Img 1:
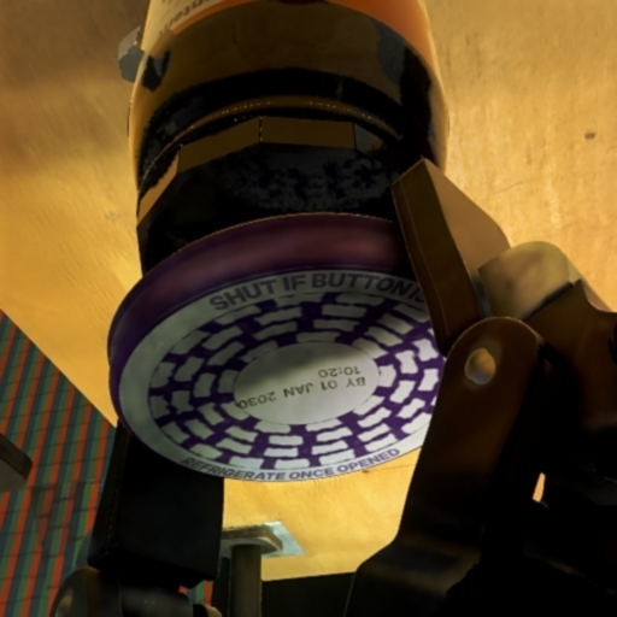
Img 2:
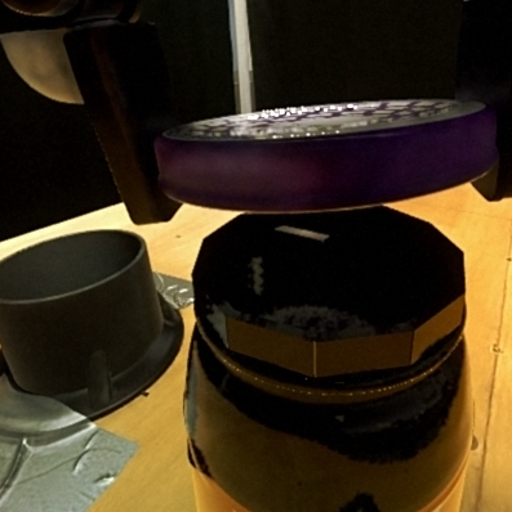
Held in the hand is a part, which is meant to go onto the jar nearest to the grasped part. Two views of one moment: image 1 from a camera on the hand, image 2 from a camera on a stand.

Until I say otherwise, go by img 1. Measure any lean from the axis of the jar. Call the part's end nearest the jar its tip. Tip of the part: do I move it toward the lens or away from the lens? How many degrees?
Toward the lens, 1.8°
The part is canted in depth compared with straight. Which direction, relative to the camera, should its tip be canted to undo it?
Toward the camera
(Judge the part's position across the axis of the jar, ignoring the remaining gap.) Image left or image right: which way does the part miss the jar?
Image right
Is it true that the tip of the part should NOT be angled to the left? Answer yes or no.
yes
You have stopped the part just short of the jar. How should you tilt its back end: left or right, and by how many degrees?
Left, 5.1°
